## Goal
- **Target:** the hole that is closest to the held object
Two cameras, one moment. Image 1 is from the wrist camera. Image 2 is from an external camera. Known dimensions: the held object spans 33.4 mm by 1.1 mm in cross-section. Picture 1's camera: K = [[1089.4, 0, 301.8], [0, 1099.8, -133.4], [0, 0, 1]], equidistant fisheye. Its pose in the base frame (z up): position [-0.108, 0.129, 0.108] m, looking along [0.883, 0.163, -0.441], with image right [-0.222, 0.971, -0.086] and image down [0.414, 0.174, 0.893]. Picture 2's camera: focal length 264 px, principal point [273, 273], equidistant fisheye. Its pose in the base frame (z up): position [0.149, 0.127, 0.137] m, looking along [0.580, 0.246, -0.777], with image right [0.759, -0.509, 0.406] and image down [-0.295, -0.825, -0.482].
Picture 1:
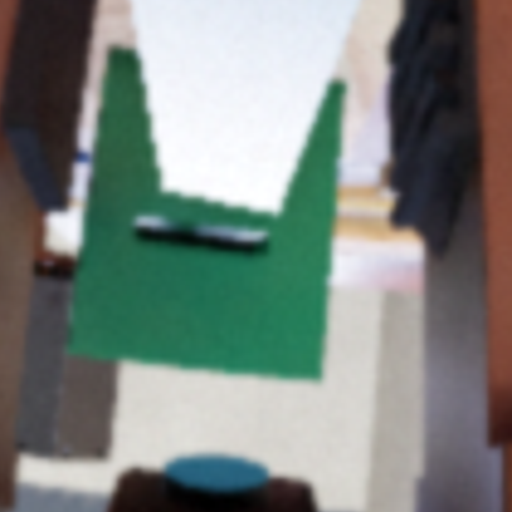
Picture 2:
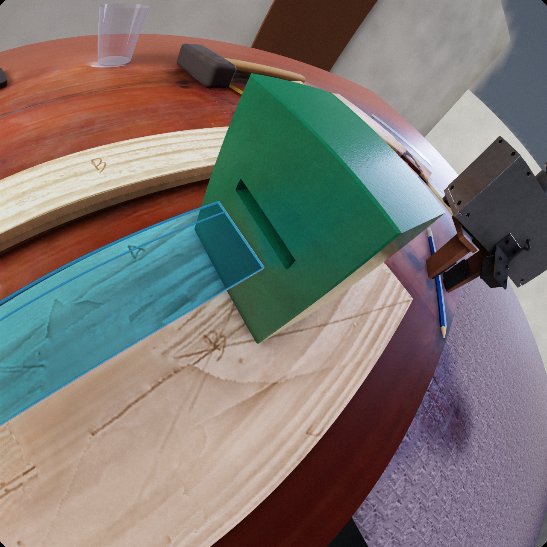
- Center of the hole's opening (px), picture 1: [201, 236]
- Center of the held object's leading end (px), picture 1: [220, 199]
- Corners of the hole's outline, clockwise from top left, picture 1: [136, 215], [269, 233], [267, 256], [133, 238]
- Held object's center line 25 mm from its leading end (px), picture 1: [222, 183]
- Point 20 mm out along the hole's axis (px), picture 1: [212, 229]
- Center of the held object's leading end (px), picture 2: [241, 232]
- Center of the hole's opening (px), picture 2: [262, 221]
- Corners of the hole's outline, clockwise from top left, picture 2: [240, 177], [295, 260], [286, 270], [235, 190]
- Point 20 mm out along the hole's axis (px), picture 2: [213, 233]
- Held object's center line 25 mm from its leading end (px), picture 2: [185, 258]
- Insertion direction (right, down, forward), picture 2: [0.76, -0.30, 0.58]
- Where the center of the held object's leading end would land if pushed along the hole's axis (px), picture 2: [246, 231]
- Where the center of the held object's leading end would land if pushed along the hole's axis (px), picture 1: [219, 200]

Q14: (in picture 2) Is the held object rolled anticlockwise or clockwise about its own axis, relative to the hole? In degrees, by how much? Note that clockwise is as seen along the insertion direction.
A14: 6° clockwise

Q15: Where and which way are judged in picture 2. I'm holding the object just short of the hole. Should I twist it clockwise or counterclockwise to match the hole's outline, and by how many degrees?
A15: Counterclockwise, 6 degrees.

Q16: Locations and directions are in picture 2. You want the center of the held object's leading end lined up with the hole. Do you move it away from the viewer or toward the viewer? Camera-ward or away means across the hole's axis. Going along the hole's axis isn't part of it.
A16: Toward

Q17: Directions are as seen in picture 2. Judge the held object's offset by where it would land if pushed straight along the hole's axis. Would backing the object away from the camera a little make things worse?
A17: Yes

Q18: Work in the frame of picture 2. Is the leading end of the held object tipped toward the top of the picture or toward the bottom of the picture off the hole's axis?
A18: Up

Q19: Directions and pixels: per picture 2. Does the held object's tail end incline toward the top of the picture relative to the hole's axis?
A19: No

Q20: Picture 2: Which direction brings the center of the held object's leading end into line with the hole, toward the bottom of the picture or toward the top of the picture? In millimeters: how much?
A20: 2.3 mm up

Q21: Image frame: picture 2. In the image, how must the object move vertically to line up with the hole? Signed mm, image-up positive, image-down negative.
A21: +2.3 mm

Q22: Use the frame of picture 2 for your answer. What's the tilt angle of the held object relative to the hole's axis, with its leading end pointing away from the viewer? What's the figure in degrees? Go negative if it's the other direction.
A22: 3

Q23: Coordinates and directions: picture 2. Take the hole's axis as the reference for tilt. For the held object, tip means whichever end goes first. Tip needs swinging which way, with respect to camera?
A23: Toward the camera.

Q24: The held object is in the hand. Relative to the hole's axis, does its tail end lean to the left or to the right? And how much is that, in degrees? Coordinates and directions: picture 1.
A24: 8° left
